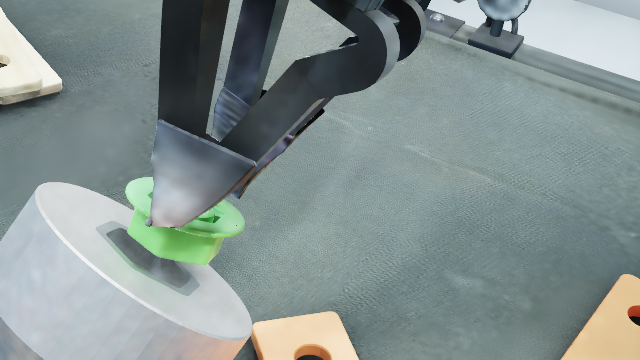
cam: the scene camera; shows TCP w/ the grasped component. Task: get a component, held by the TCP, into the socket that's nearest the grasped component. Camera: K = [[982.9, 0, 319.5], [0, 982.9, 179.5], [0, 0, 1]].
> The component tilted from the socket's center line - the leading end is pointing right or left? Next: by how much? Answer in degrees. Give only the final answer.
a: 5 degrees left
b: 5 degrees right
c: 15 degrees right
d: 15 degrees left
c
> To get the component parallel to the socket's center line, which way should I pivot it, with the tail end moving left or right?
right
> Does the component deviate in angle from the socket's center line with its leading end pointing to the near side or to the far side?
far side
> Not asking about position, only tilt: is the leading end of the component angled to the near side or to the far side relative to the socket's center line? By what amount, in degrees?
8 degrees to the far side
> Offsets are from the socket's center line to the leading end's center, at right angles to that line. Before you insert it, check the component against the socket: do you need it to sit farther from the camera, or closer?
Closer
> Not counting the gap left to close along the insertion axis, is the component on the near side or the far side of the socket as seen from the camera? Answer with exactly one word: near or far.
far
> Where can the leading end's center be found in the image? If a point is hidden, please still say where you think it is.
(173, 242)
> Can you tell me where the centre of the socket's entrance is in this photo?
(149, 257)
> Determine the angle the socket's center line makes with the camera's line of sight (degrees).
74
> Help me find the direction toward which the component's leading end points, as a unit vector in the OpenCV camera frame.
[-0.35, 0.90, 0.27]
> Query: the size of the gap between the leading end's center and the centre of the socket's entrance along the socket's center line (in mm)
5.9
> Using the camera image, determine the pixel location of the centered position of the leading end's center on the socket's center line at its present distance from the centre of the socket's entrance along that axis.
(161, 240)
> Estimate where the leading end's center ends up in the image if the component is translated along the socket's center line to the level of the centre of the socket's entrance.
(161, 259)
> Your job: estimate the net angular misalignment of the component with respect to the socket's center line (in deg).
17
